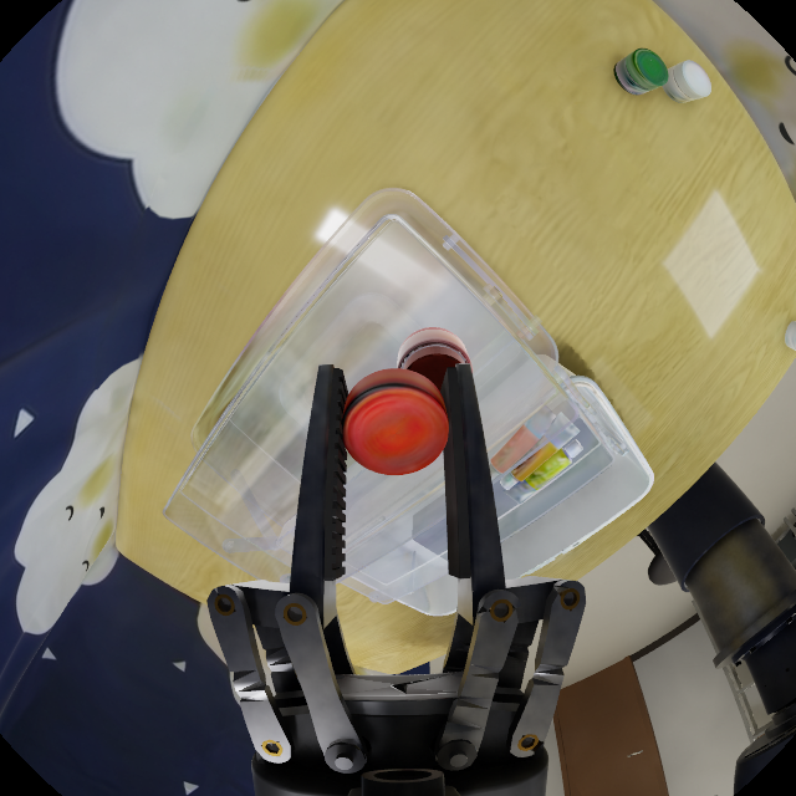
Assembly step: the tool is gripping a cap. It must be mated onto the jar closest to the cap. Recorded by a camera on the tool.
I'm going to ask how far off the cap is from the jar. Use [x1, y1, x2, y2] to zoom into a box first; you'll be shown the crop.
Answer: [300, 310, 540, 550]
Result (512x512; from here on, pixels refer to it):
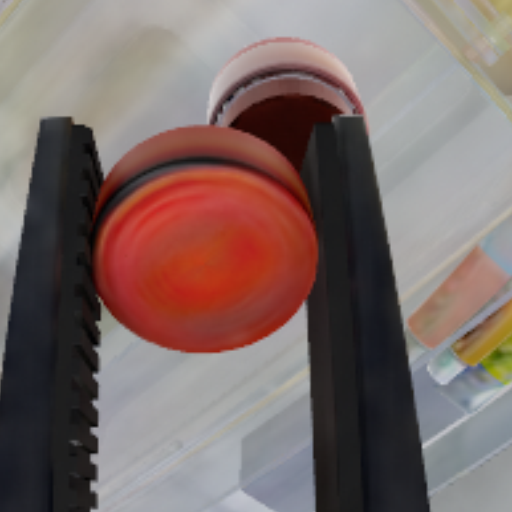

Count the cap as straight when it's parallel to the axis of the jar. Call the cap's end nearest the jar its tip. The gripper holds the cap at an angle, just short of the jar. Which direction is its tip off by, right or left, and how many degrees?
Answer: Left, 3 degrees

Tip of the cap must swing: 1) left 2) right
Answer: 2

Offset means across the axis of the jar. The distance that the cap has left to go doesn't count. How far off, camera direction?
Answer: 2.2 mm too close to the camera.

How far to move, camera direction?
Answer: 2.2 mm away from the camera.

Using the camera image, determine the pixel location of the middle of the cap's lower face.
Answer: (202, 224)

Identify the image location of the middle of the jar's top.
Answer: (291, 164)

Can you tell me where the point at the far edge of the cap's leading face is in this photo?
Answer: (208, 312)

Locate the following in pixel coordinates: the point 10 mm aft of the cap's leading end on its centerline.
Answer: (203, 259)

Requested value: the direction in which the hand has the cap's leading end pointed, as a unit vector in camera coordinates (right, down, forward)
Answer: [-0.02, -0.45, 0.89]

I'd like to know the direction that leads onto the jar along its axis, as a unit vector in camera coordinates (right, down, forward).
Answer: [0.04, -0.46, 0.89]

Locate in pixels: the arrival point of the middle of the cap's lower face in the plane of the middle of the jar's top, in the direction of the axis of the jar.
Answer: (209, 155)
